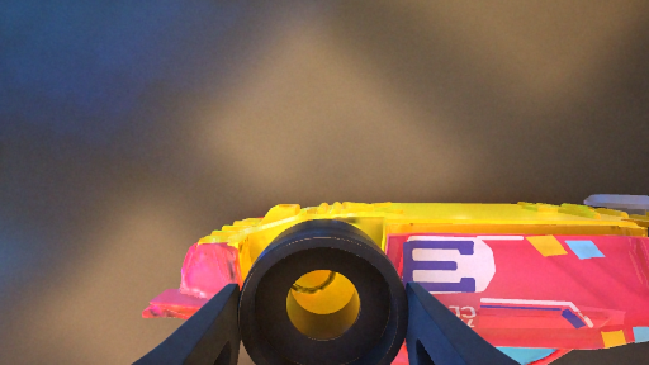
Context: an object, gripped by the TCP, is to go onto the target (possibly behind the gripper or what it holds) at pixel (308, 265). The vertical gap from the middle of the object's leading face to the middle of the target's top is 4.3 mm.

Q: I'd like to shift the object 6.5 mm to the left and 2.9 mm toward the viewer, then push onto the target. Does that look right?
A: Not yet. Swing the object's tail end 6° to the left and 6° toward the viewer, pivoting on its leading end. Then make that move, and guide it straight on.
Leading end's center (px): (322, 283)
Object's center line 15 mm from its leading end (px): (323, 304)
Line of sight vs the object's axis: 24°
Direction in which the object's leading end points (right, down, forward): [-0.01, -0.15, 0.99]
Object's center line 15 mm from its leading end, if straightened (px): (319, 298)
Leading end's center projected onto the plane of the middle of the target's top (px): (323, 279)
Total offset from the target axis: 7.1 mm
